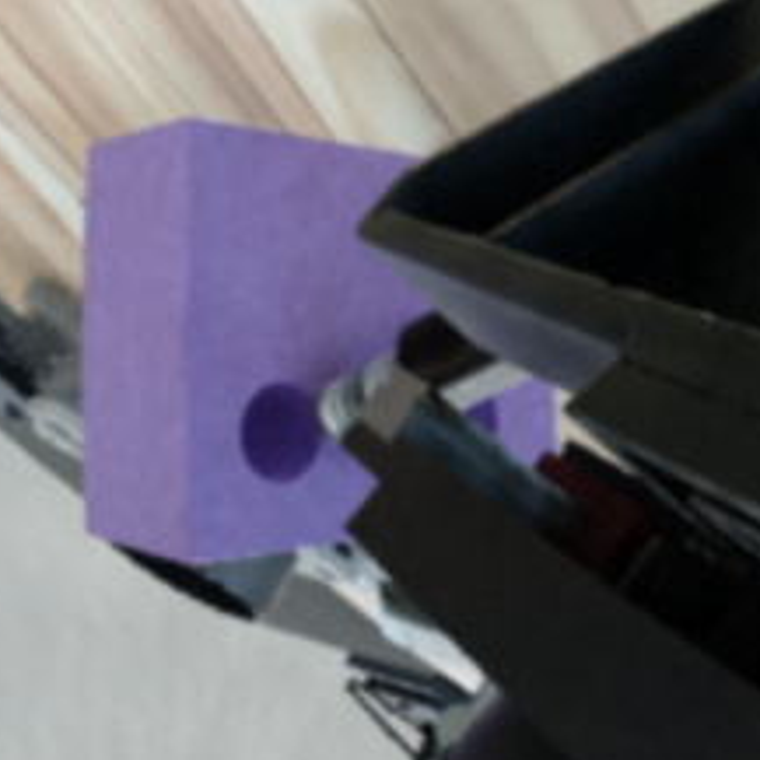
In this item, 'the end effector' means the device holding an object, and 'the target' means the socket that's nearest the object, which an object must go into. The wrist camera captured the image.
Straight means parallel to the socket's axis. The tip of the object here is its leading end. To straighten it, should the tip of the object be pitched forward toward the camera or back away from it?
The tip should be pitched back away from the camera.
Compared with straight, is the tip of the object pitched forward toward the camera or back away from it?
The tip is pitched forward toward the camera.
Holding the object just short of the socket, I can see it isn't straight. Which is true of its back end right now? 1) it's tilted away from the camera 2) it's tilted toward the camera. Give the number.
1
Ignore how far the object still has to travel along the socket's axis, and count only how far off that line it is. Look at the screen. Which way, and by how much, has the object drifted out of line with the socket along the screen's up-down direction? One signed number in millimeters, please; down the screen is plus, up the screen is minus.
-3.7 mm
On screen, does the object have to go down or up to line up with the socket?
Down
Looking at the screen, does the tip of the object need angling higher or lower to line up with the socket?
Higher
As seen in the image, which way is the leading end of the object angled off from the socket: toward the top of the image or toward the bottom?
bottom
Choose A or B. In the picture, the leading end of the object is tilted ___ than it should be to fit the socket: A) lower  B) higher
A
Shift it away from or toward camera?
Toward
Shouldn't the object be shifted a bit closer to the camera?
Yes
